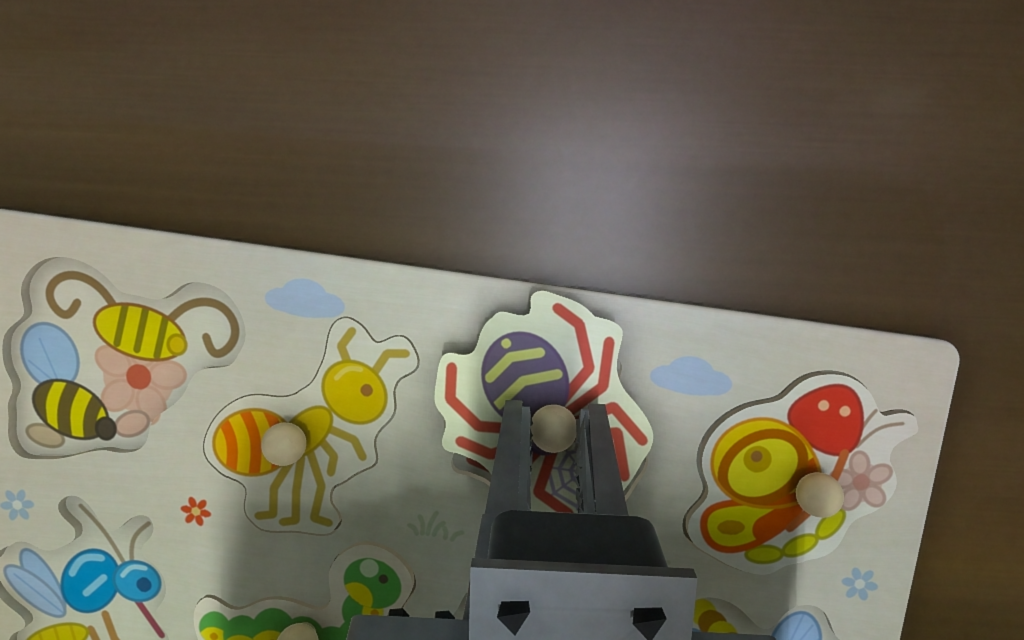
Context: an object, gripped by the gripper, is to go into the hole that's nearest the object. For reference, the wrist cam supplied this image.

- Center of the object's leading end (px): (546, 408)
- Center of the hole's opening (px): (548, 436)
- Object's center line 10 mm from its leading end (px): (547, 413)
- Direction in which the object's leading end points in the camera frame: [0.01, 0.01, 1.00]
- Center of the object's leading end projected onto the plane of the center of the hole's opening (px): (545, 398)

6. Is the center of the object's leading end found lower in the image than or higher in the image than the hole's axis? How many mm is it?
11.6 mm higher

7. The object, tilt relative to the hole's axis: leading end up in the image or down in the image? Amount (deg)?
7.0° down

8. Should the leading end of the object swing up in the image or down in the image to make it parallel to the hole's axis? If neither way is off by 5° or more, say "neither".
Up

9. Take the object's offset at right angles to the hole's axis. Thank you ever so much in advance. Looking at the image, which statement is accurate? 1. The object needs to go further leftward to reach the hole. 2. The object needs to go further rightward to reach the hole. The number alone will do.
2

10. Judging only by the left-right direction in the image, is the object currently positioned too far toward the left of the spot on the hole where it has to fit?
Yes
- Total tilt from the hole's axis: 7.1°
